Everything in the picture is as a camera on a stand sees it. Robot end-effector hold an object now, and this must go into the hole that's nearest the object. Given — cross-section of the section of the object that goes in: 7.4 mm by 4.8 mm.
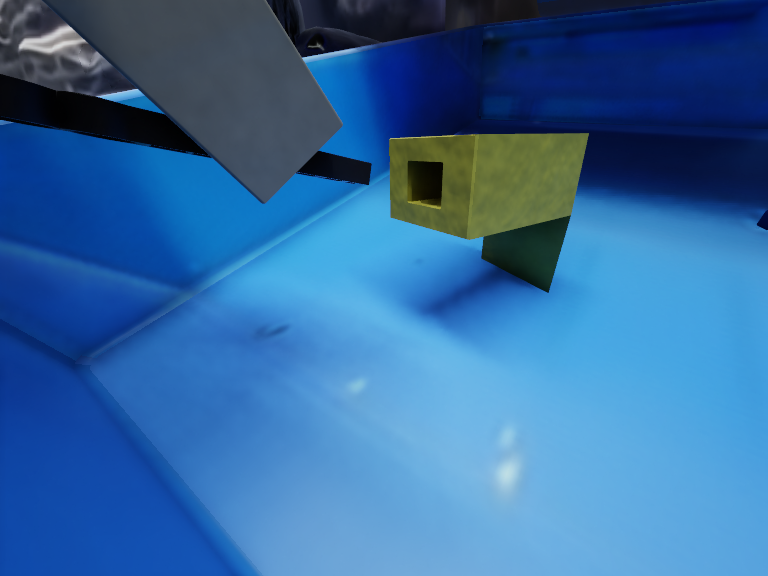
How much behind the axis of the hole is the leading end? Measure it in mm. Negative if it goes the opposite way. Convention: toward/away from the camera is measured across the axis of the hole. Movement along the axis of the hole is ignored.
6.4

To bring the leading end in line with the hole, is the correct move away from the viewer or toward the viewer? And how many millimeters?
toward, 6.4 mm

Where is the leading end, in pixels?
(361,174)

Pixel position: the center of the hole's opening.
(423,184)

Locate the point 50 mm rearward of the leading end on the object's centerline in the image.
(63,112)

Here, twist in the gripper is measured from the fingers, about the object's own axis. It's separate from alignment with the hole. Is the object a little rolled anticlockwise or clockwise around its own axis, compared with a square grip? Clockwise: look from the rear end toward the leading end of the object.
anticlockwise

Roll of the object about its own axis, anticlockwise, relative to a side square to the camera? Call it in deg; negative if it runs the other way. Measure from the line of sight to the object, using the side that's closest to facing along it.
5.1

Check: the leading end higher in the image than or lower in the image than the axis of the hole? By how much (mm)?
higher, 3.6 mm

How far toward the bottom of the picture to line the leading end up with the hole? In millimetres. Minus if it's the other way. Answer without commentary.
3.6

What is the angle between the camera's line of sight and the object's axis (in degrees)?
59.4°

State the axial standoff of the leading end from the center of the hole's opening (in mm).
13.2 mm

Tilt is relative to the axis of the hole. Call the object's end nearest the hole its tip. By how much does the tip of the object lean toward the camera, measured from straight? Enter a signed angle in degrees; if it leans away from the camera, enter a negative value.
-2.1°

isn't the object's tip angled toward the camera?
no

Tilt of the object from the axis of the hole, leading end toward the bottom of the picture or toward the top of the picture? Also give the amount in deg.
down, 13.1°

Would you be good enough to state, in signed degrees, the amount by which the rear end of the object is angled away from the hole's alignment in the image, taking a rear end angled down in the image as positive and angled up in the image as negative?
-13.1°

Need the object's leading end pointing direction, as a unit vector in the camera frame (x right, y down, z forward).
[0.81, -0.03, 0.59]

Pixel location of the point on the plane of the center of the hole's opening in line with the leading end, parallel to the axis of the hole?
(406,170)

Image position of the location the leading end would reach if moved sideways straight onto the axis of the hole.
(377,189)

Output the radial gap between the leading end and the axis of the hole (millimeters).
7.3 mm
